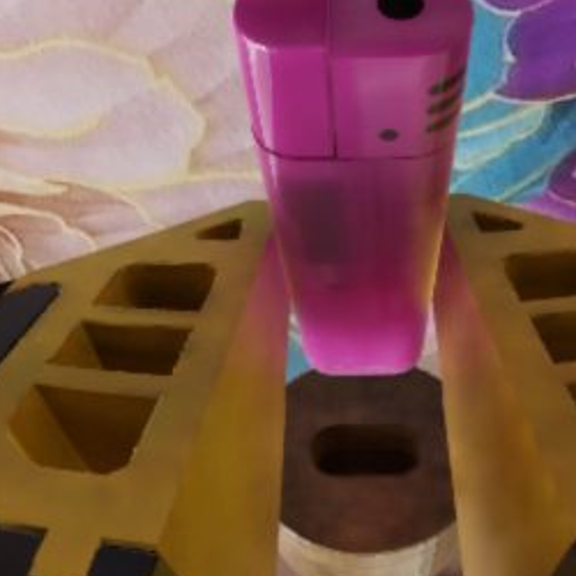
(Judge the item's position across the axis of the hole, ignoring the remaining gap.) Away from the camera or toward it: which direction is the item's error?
Away from the camera.
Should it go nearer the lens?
Yes
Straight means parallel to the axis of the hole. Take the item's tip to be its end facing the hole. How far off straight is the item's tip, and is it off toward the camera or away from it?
14°, away from the camera
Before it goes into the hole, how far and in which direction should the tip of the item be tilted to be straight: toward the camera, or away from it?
14° toward the camera
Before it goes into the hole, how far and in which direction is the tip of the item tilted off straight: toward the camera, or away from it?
14° away from the camera
